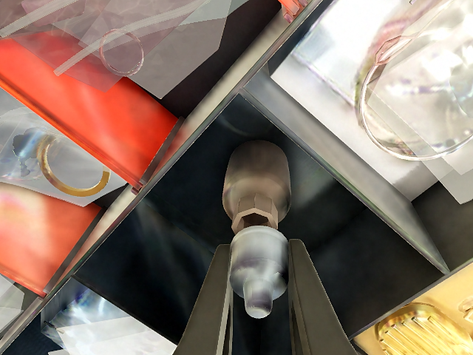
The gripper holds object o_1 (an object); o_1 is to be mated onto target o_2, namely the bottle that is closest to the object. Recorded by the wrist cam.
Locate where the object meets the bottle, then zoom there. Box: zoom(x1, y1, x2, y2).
zoom(170, 150, 360, 340)
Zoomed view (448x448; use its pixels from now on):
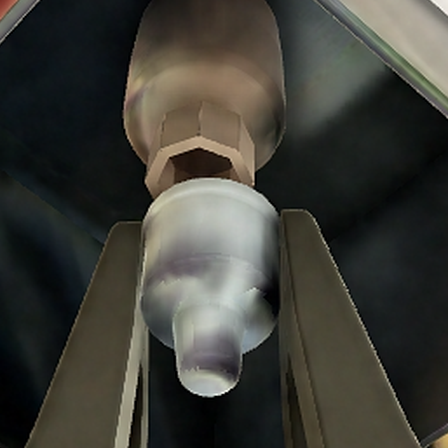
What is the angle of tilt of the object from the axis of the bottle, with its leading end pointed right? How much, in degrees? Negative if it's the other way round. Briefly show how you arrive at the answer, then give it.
Leading end at (213, 231)
20 mm back along its center line: (209, 366)
If it were straight, that would be at (206, 353)
The difference has a component of 4.2 px right
At about 9.89 px/mm, that's 4.2 / 9.89 = 0.4 mm
Its back end leans asin(0.4 / 20) = 1° that way, so its leading end points left
Answer: -1
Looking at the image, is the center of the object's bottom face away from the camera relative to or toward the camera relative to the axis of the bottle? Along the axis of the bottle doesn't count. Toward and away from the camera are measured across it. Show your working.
Leading end at (213, 231), bottle at (199, 182)
Gap along the axis ≈ 1.2 mm
Pushed straight on, it lands at (213, 224)
Its miss has a component of 40.8 px away from the camera
Scale that way ≈ 6.87 px/mm
Offset = 40.8 / 6.87 = 5.9 mm
Answer: away
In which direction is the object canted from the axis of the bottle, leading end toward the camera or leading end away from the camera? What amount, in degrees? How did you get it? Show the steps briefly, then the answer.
If it were straight, the object would be seen about 37° from end-on
It's seen about 43° from end-on
Its back end leans 43 - 37 = 6° away from the camera, so its leading end points toward the camera
Answer: 6° toward
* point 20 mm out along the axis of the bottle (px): (189, 297)
